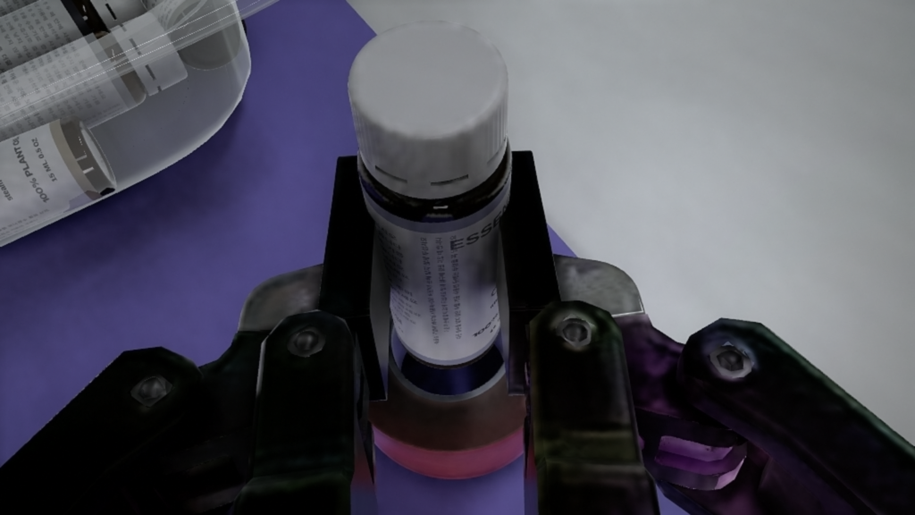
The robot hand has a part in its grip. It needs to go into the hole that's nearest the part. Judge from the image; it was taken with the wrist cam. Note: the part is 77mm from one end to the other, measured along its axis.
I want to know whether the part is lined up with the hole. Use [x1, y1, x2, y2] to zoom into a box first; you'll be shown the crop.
[210, 35, 690, 515]
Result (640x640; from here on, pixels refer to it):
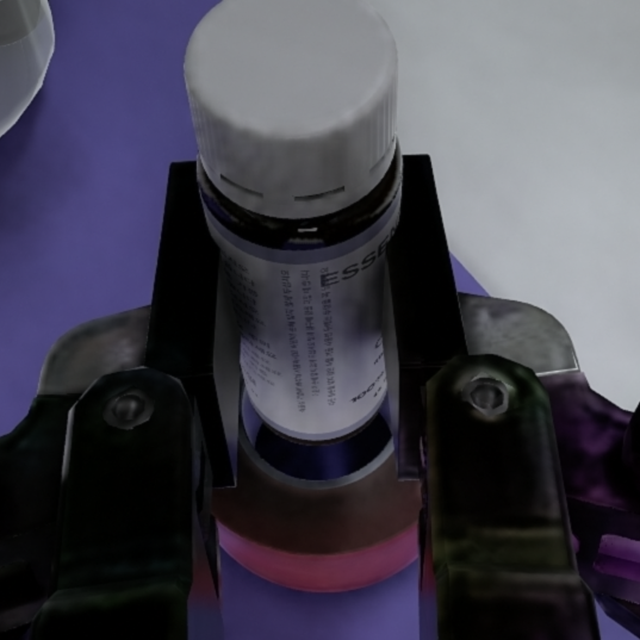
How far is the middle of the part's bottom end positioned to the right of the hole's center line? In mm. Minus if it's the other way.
0
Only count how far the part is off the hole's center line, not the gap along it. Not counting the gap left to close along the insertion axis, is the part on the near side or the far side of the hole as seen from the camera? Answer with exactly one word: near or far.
far
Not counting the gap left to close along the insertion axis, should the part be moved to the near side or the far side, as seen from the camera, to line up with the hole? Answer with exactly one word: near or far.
near
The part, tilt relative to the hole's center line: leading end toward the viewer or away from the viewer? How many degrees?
1° toward
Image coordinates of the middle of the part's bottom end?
(317, 383)
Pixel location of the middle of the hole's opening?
(321, 402)
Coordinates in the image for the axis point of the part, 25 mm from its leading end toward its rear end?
(311, 310)
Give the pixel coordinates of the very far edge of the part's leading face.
(312, 322)
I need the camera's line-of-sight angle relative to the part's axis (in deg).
25
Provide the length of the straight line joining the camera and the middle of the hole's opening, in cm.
16.1 cm
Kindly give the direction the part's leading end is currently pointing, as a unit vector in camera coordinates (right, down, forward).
[0.02, 0.50, 0.87]
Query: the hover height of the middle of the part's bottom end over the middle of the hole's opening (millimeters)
1
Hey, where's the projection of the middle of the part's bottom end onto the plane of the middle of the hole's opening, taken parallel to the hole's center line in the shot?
(318, 386)
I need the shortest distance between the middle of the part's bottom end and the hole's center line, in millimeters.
3
